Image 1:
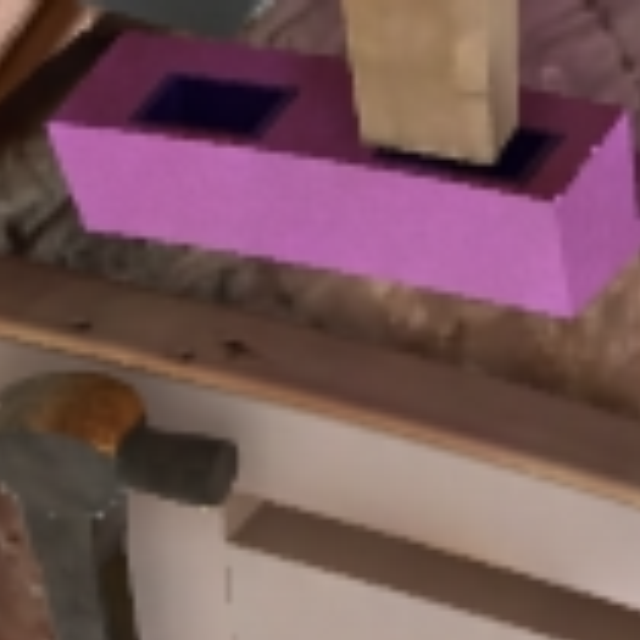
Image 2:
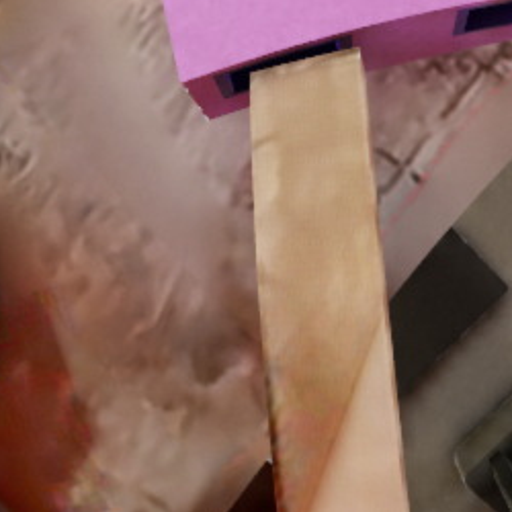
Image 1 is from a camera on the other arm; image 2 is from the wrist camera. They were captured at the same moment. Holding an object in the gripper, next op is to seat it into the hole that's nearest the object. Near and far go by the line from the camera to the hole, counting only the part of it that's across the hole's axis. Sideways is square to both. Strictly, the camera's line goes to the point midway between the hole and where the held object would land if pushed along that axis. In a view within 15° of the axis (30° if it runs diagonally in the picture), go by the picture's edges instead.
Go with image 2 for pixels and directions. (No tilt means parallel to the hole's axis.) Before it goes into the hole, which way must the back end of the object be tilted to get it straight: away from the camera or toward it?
The back end must be tilted 8° away from the camera.

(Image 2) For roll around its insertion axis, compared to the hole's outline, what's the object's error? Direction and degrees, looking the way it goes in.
Counterclockwise 6°

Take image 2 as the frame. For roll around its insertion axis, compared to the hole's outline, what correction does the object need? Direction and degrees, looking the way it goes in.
Clockwise 6°

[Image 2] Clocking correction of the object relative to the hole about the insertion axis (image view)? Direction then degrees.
CW 6 deg

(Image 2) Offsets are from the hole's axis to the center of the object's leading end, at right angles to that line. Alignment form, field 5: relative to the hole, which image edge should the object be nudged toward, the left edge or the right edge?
Left edge

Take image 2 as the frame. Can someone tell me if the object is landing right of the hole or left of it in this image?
It's landing right of it.

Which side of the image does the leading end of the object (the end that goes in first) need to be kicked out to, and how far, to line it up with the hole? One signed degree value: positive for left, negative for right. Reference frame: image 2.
10°
